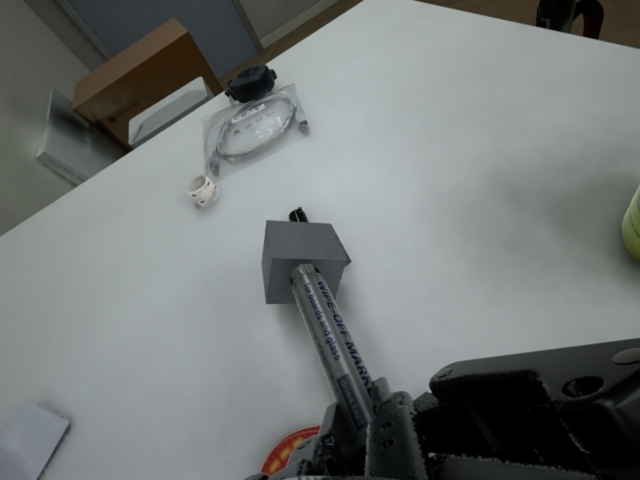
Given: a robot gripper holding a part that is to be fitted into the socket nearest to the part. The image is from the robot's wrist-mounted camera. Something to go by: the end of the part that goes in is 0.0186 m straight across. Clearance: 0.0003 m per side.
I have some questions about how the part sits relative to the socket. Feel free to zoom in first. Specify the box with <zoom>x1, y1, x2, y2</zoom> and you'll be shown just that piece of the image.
<zoom>240, 220, 410, 390</zoom>
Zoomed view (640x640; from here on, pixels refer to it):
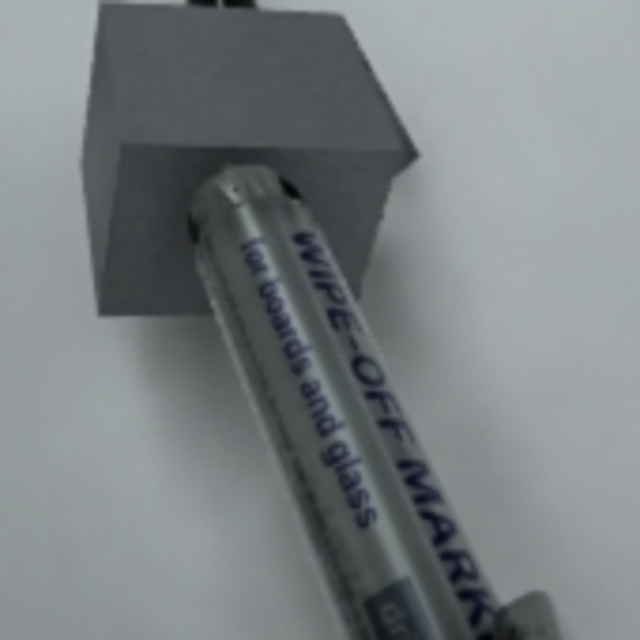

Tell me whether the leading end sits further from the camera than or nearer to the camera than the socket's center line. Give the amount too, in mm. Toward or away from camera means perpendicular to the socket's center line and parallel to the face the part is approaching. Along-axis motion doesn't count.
Nearer, 13 mm

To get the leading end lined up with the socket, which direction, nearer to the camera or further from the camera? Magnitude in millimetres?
Further, 13 mm

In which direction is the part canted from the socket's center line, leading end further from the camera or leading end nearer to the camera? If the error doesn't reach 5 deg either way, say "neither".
Nearer

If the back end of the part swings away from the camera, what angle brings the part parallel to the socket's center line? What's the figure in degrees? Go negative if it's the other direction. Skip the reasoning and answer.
-12

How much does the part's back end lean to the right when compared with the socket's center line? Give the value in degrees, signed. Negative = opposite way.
7

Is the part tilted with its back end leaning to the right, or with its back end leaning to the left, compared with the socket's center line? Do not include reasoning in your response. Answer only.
Right

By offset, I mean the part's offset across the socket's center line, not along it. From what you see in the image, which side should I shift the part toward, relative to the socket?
The right

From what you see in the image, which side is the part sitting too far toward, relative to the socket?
The left
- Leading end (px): [223, 168]
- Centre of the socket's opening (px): [246, 219]
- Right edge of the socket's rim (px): [304, 203]
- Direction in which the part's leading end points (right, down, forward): [-0.35, -0.67, 0.65]
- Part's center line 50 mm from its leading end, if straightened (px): [289, 419]
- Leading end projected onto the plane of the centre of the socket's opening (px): [222, 162]
